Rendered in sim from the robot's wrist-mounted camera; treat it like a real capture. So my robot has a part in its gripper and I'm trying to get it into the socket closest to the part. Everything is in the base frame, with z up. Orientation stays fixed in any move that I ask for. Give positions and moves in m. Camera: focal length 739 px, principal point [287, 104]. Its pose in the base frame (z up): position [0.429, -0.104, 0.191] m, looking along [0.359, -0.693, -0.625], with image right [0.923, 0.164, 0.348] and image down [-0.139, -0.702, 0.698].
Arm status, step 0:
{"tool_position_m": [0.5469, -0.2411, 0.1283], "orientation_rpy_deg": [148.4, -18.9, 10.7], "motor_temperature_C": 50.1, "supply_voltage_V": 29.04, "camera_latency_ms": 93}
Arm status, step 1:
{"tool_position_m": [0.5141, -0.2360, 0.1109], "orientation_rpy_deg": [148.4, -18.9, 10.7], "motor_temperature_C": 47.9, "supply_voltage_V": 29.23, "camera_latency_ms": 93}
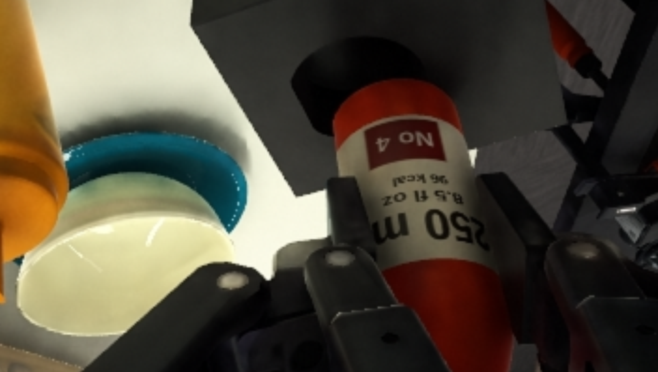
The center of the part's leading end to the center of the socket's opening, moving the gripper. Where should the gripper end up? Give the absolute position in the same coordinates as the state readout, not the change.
[0.5056, -0.2311, 0.1045]
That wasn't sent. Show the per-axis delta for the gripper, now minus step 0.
[-0.0328, 0.0051, -0.0174]
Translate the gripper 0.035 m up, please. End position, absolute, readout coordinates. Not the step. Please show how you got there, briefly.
Now at [0.5141, -0.2360, 0.1109]
Move by [0.0000, 0.0000, 0.0350]
x: 0.5141 + 0.0000 = 0.5141
y: -0.2360 + 0.0000 = -0.2360
z: 0.1109 + 0.0350 = 0.1459
So: [0.5141, -0.2360, 0.1459]
